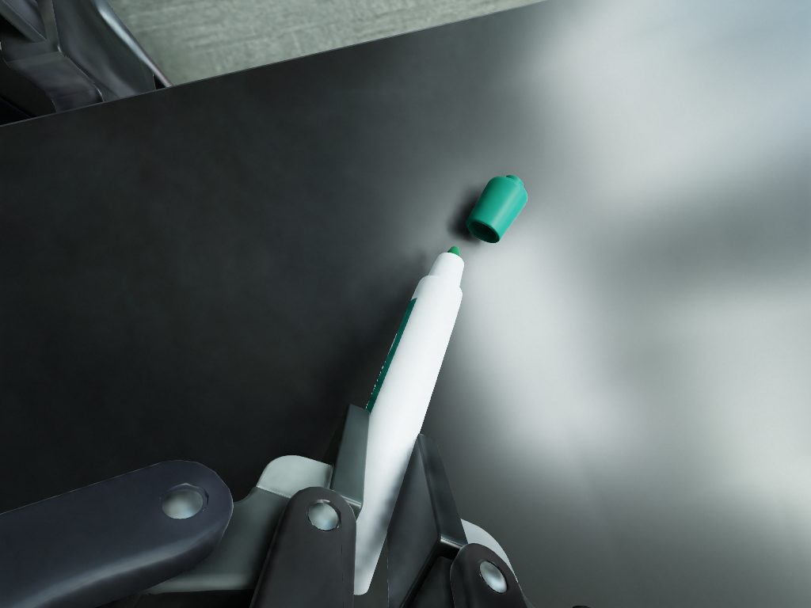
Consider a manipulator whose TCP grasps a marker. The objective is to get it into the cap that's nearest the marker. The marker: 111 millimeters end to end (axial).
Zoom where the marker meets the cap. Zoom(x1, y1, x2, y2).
zoom(320, 140, 520, 340)
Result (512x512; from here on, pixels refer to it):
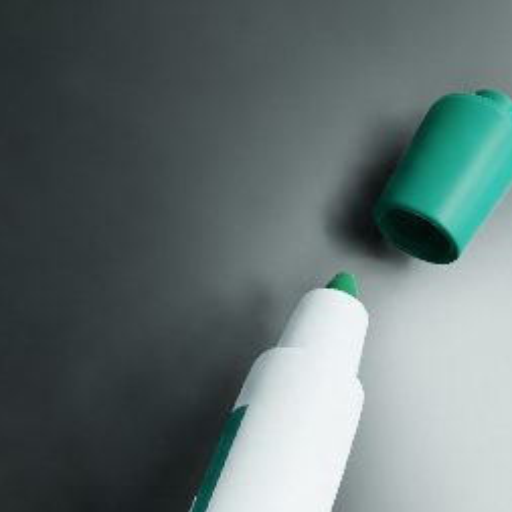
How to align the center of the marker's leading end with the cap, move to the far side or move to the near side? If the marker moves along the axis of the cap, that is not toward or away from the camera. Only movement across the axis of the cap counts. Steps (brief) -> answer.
Leading end at x=346, y=278, cap at x=414, y=235
Gap along the axis ≈ 15.5 mm
Pushed straight in, it lands at x=397, y=203
Its miss has a component of 17.3 px to the near side
Scale that way ≈ 2.83 px/mm
Offset = 17.3 / 2.83 = 6.1 mm
Answer: far side
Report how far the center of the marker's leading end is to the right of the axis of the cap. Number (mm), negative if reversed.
-5.4
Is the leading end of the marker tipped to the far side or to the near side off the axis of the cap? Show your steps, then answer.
If it were straight, the marker would be seen about 69° from end-on
It's seen about 50° from end-on
Its back end leans 69 - 50 = 19° to the near side, so its leading end points to the far side
Answer: far side
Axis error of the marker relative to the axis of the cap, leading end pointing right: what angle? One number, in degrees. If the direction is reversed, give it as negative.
-12
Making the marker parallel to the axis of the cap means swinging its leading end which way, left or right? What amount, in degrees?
right, 12°
